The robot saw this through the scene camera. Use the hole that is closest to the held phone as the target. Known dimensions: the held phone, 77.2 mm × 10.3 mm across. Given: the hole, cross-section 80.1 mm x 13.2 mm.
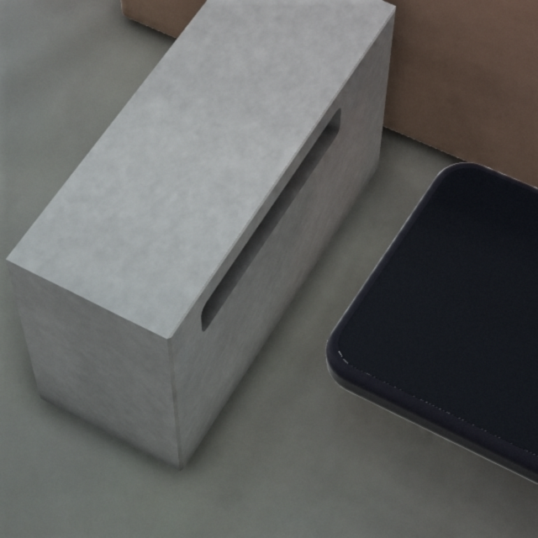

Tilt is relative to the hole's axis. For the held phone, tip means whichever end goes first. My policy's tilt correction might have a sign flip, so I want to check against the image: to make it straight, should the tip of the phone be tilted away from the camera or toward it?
The tip should be tilted toward the camera.

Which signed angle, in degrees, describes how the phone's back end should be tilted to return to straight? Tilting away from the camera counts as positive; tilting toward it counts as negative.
+5°

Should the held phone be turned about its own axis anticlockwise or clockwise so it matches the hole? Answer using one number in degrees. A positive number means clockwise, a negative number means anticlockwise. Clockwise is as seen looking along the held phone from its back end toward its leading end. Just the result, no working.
2

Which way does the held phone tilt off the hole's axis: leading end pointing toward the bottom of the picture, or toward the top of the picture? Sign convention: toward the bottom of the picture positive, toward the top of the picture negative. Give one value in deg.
0

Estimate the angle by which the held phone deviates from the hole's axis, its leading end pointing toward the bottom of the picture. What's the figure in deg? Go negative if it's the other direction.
0

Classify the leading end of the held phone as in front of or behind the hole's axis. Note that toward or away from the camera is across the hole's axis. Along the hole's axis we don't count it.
In front

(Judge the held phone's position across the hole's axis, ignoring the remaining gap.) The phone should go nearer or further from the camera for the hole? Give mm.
Further, 4.3 mm.
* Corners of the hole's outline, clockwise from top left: (341, 103), (339, 131), (202, 335), (200, 310)
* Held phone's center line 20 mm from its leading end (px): (450, 289)
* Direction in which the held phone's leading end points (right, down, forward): [-0.85, -0.40, 0.35]
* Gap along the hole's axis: 34.6 mm
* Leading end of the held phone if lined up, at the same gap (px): (384, 266)
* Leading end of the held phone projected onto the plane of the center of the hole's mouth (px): (273, 208)
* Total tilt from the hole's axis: 5 deg
